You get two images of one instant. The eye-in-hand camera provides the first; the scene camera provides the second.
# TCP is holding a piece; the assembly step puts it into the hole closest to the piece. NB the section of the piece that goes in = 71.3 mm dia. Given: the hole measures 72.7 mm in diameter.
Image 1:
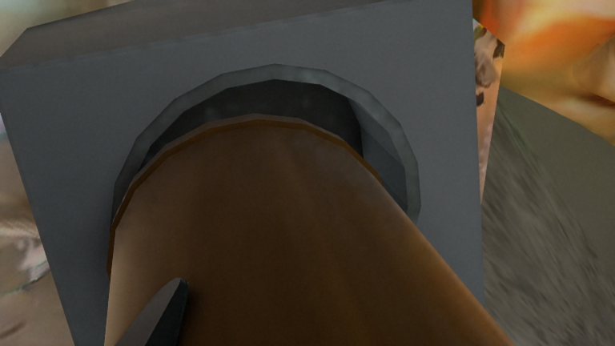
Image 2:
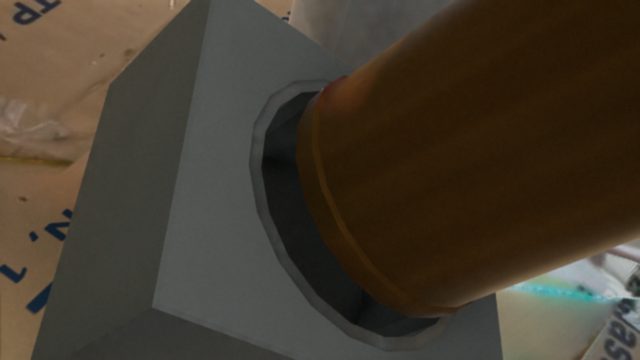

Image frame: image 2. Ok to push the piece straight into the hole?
Not yet. Move the piece 8.0 mm toward the viewer. Then slide it straight in.
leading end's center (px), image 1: (253, 244)
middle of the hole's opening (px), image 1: (273, 218)
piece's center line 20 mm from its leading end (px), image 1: (265, 283)
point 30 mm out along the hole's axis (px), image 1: (298, 275)
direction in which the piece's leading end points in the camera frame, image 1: [-0.21, -0.36, 0.91]
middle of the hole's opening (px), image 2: (368, 206)
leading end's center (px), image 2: (388, 198)
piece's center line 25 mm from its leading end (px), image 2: (459, 160)
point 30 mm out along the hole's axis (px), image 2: (454, 159)
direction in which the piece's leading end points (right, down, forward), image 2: [-0.68, 0.41, 0.61]
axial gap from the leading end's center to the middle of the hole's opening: 1.5 mm
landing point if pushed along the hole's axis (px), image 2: (384, 200)
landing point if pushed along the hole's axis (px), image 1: (252, 241)

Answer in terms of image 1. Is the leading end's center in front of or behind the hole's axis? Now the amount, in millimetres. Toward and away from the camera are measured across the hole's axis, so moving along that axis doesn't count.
3.9 mm behind

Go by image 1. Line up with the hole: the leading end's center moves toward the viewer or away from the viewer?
toward
